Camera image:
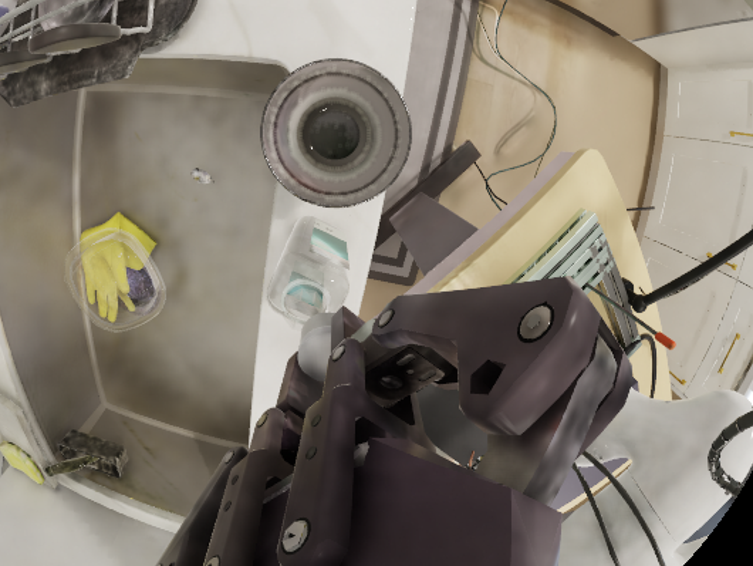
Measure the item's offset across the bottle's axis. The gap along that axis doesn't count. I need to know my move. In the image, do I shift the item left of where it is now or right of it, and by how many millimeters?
Left of it, 12 mm

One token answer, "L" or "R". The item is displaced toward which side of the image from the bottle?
R

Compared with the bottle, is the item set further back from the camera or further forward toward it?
Further back

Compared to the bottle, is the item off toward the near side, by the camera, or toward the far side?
Toward the far side, 4 mm.

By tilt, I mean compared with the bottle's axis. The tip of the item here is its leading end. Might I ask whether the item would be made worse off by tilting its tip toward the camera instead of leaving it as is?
No

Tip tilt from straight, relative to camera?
4° away from the camera.
